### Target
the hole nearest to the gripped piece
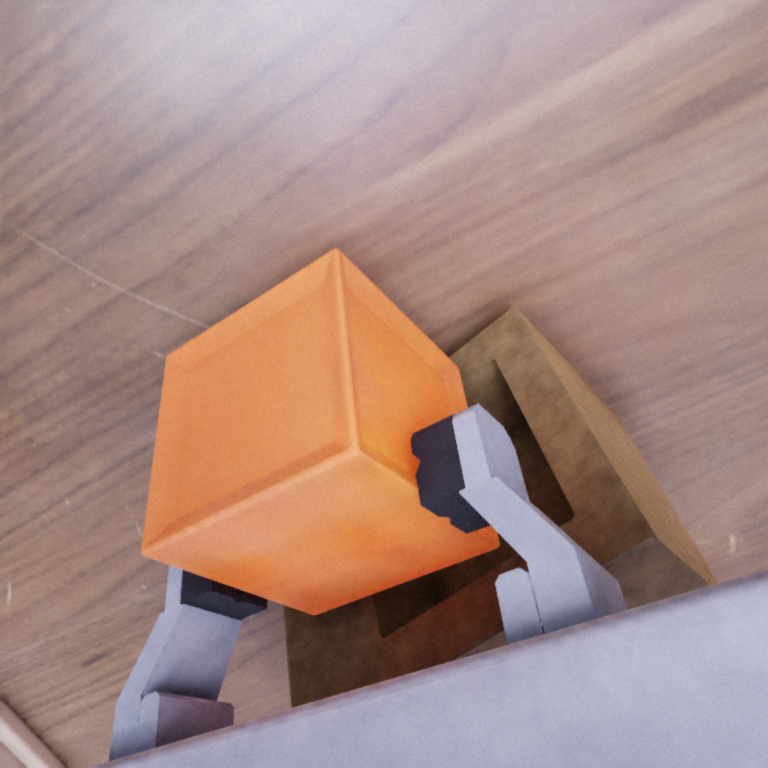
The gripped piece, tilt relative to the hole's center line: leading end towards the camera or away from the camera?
away
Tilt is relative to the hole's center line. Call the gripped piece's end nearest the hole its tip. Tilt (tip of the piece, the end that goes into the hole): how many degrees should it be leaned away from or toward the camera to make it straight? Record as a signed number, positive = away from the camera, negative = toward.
-7°
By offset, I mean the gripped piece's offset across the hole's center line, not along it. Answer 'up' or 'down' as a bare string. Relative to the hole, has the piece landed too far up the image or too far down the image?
down
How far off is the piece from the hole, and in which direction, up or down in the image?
7 mm down
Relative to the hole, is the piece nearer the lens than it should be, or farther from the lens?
Farther
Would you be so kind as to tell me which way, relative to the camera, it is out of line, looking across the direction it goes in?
Away from the camera
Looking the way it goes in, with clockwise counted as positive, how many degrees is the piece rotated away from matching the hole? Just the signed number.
+10
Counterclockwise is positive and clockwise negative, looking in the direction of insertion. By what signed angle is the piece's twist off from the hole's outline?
-10°
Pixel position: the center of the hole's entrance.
(441, 489)
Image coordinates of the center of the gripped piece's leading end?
(389, 487)
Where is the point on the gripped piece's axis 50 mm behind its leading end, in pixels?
(255, 402)
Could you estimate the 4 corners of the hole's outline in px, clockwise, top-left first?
(347, 469), (494, 357), (576, 516), (381, 639)
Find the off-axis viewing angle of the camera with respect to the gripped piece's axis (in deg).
41°
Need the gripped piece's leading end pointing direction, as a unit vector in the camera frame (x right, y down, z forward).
[0.56, 0.46, 0.68]
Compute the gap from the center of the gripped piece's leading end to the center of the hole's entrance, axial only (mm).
12 mm
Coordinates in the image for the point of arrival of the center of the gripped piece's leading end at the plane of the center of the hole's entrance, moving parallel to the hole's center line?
(418, 505)
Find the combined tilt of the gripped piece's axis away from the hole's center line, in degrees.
8°
